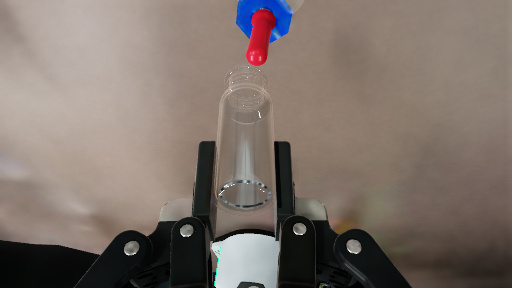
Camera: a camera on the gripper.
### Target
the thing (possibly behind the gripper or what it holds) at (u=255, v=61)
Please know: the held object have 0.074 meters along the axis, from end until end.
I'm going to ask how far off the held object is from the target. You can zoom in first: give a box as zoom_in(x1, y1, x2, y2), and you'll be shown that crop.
zoom_in(190, 20, 310, 140)
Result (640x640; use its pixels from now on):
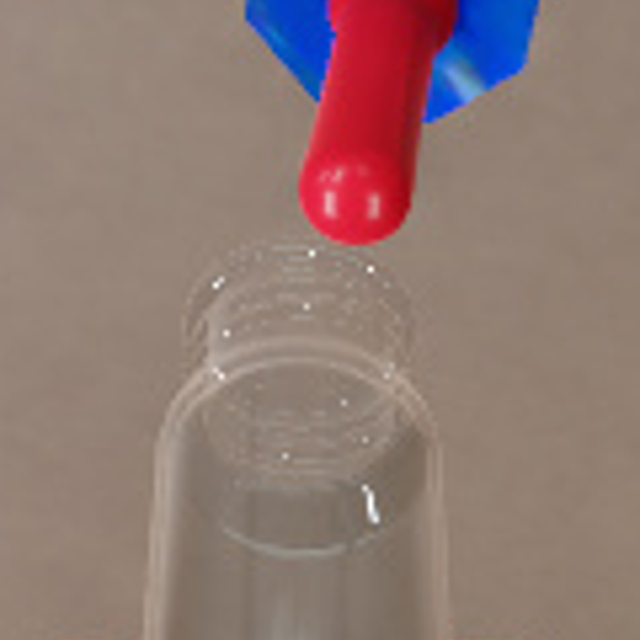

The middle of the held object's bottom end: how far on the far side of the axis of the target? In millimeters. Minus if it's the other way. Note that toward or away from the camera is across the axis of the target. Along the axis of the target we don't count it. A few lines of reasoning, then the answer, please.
Leading end at x=300, y=323, target at x=350, y=218
Gap along the axis ≈ 21.3 mm
Pushed straight on, it lands at x=328, y=194
Its miss has a component of 19.4 px towards the camera
Scale that way ≈ 7.5 px/mm
Offset = 19.4 / 7.5 = 2.6 mm
Answer: -2.6

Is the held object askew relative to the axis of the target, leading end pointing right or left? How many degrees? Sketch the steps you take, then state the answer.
Leading end at x=300, y=323
30 mm back along its center line: x=298, y=545
If it were straight, that would be at x=253, y=539
The difference has a component of 45.1 px right
At about 11.03 px/mm, that's 45.1 / 11.03 = 4.1 mm
Its rear end leans asin(4.1 / 30) = 8° that way, so its leading end points left
Answer: Left, 8°
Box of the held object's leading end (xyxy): [184, 231, 415, 407]
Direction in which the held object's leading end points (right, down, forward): [-0.01, -0.78, 0.62]
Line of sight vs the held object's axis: 42°
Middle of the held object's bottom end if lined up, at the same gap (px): x=323, y=348
